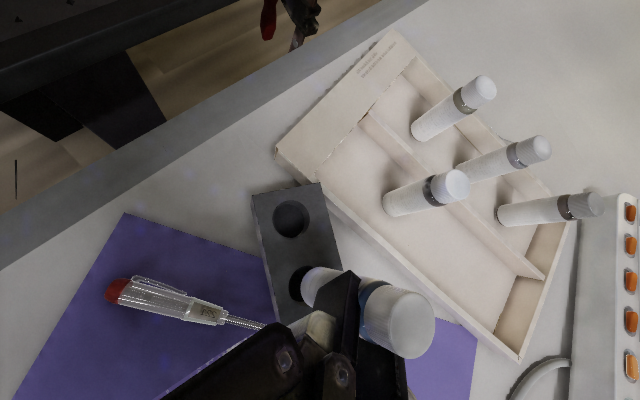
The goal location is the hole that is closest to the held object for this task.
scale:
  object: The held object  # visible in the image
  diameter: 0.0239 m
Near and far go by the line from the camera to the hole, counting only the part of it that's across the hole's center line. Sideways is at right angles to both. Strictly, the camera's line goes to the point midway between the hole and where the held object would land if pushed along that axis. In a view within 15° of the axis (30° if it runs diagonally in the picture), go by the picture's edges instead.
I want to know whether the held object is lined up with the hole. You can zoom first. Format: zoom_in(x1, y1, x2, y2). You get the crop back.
zoom_in(240, 200, 430, 390)
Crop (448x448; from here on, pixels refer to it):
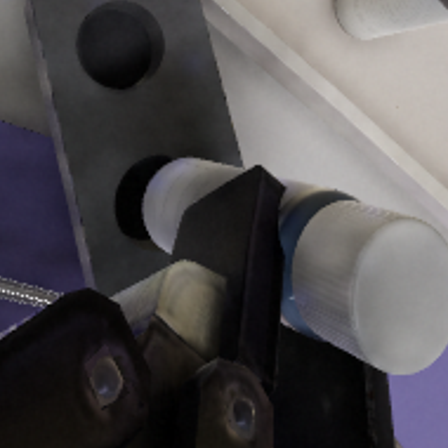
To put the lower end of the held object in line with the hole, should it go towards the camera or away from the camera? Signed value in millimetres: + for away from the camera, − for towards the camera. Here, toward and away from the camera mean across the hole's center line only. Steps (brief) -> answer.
Leading end at (182, 203), hole at (160, 202)
Gap along the axis ≈ 13.3 mm
Pushed straight in, it lands at (169, 197)
Its miss has a component of 6.4 px away from the camera
Scale that way ≈ 3.44 px/mm
Offset = 6.4 / 3.44 = 1.9 mm
Final answer: -1.9
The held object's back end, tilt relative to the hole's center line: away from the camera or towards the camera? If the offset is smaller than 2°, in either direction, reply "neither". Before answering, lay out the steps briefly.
If it were straight, the held object would be seen about 18° from end-on
It's seen about 26° from end-on
Its back end leans 26 - 18 = 8° away from the camera, so its leading end points towards the camera
Final answer: away
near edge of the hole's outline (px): (120, 181)
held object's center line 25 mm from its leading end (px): (229, 222)
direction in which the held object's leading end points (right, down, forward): [-0.42, 0.15, 0.89]
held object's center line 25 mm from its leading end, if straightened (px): (214, 219)
